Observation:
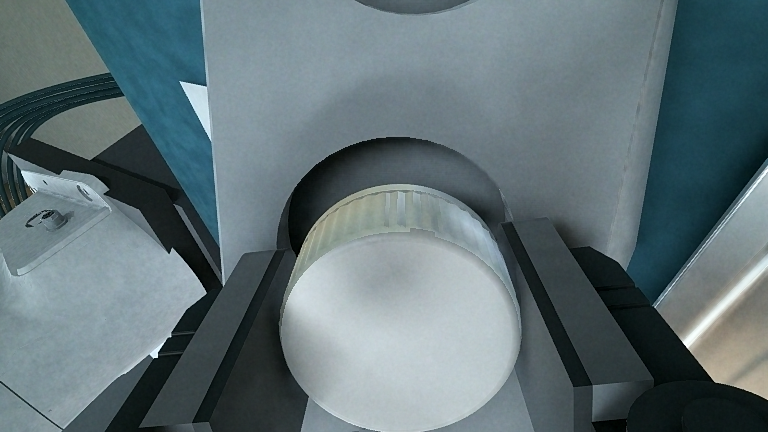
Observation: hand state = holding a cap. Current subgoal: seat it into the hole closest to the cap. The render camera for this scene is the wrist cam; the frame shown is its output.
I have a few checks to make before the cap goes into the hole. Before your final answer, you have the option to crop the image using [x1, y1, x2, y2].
[210, 20, 620, 430]
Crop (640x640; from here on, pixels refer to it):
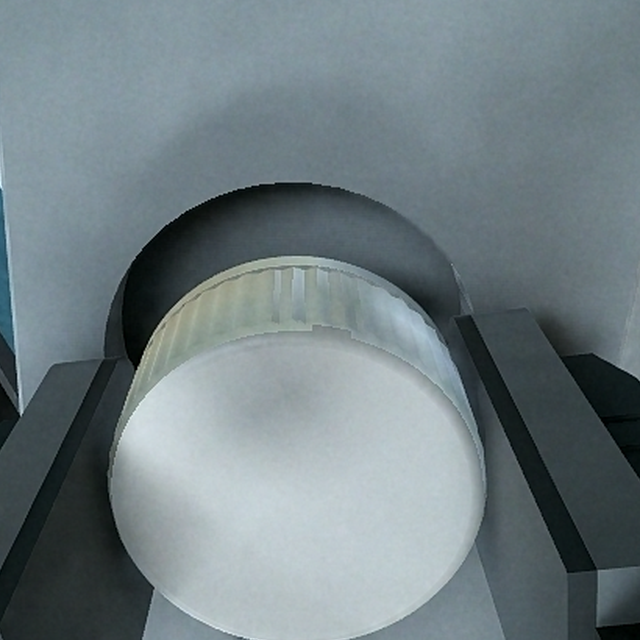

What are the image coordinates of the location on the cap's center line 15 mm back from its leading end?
(296, 494)

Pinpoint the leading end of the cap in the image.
(296, 408)

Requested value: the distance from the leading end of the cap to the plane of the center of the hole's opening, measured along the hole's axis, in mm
2.8 mm

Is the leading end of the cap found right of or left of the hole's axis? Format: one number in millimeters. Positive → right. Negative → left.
+0.6

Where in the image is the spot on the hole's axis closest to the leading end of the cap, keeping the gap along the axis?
(290, 378)

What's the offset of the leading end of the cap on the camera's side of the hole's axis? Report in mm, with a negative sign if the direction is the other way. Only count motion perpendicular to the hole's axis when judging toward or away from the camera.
-3.3

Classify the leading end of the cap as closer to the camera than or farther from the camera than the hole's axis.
Farther

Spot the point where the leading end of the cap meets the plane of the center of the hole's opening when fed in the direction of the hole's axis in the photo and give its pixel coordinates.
(296, 394)

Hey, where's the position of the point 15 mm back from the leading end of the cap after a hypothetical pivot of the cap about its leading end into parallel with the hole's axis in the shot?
(297, 494)

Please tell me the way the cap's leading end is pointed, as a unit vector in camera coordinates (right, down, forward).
[0.03, -0.37, 0.93]

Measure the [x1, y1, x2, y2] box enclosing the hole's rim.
[104, 182, 479, 522]

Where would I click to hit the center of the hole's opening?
(290, 366)

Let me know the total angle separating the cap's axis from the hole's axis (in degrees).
0.5 deg
